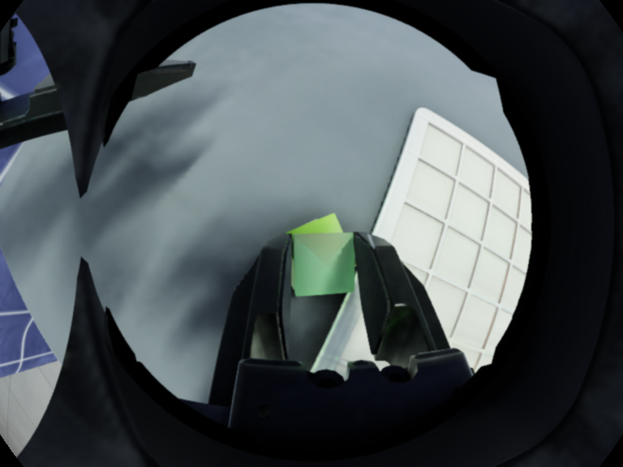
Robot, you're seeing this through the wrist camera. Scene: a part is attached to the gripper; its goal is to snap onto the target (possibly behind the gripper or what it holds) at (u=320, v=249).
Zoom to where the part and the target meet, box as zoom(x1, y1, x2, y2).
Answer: zoom(240, 160, 420, 340)
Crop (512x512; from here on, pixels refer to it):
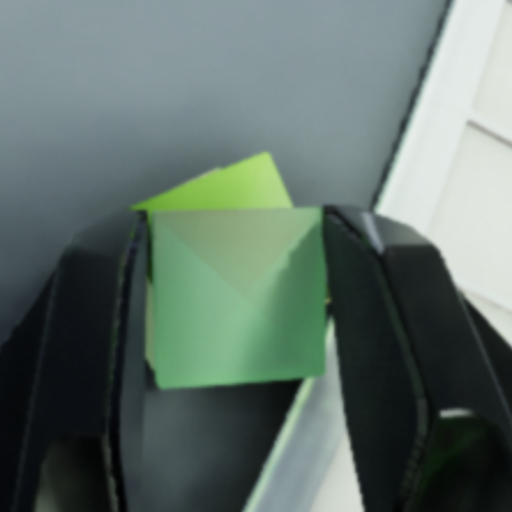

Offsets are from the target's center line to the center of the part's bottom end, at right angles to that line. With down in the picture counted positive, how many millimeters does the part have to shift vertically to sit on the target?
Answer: -6.8 mm

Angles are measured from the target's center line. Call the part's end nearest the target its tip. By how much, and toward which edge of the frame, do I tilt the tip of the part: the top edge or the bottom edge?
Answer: 9° toward the bottom edge

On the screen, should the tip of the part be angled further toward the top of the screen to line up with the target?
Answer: No

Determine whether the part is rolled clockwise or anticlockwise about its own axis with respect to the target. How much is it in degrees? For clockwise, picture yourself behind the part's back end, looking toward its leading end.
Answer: 21 degrees clockwise

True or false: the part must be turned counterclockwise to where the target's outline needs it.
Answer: True

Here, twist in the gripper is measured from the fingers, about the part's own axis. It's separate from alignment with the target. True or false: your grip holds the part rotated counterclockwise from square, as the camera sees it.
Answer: True

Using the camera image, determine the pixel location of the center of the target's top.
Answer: (227, 254)

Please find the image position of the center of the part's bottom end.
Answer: (238, 294)

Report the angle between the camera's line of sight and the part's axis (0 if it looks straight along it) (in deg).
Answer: 16

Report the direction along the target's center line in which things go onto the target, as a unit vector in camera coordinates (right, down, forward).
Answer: [-0.07, 0.15, 0.99]

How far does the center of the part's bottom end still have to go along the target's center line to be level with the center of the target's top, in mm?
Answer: Hard to tell when looking along the axis: roughly 0 to 11 mm. A look from the side would help.

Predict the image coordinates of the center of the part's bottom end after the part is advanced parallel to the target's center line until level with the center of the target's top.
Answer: (234, 296)
